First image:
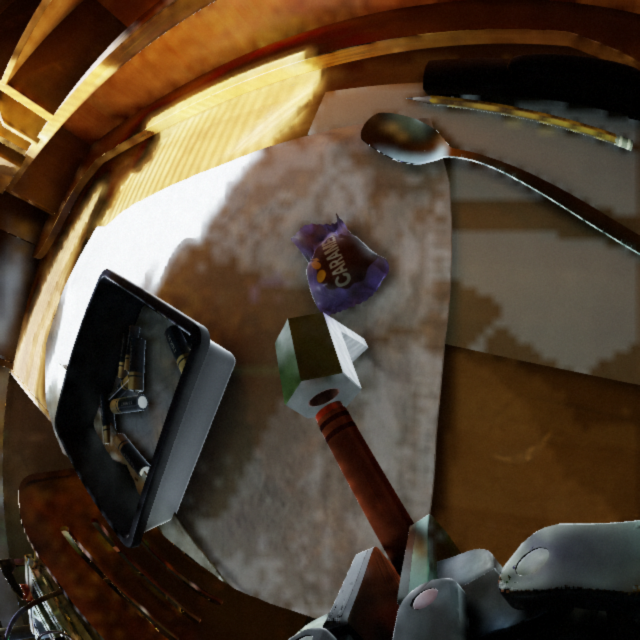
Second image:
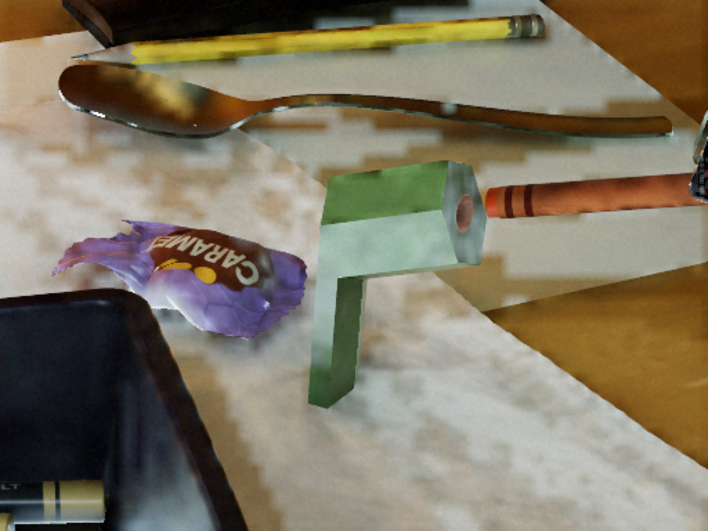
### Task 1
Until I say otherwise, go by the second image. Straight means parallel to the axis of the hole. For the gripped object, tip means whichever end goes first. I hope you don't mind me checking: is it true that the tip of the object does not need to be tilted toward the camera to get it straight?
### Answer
Yes
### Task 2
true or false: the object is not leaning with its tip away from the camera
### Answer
true
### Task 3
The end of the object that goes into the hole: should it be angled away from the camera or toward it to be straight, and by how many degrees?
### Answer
Away from the camera, 12°
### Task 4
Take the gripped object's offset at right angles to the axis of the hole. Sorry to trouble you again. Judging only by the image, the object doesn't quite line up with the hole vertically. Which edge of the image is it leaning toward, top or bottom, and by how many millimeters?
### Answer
Top, 1.7 mm
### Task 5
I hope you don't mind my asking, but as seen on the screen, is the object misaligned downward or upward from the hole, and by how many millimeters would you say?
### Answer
Upward, 1.7 mm
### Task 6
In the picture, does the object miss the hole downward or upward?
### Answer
It misses upward in the picture.
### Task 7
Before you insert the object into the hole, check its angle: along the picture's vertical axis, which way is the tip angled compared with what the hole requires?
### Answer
Up
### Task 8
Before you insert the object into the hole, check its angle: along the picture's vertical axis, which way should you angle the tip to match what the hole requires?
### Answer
Down
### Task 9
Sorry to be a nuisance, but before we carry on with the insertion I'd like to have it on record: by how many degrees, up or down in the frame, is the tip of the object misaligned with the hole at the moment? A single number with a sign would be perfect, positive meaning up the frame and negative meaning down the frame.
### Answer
+3°
